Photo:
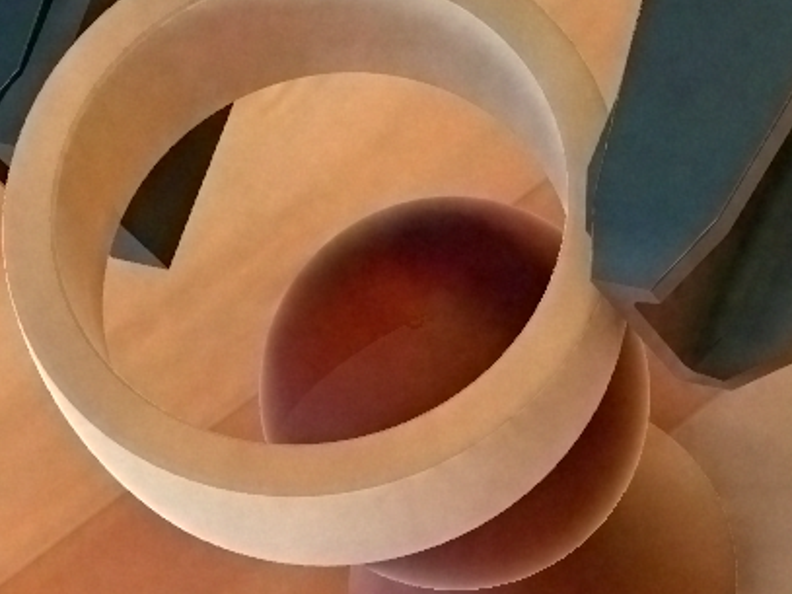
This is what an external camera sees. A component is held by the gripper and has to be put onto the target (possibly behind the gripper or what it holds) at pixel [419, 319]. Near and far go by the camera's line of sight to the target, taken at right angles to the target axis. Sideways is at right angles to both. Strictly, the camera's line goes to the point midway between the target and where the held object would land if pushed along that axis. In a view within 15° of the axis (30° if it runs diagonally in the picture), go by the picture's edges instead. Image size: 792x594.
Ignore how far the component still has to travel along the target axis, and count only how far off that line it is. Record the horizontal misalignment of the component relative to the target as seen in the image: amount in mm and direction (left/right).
4.2 mm left

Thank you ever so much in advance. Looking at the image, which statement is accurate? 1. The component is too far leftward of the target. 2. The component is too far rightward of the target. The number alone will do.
1

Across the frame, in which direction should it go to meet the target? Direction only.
right

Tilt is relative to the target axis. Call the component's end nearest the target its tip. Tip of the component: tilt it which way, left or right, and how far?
4° to the right

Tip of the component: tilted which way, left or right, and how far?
4° to the left

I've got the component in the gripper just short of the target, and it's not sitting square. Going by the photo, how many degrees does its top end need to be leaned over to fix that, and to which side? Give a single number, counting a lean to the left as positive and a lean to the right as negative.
4°
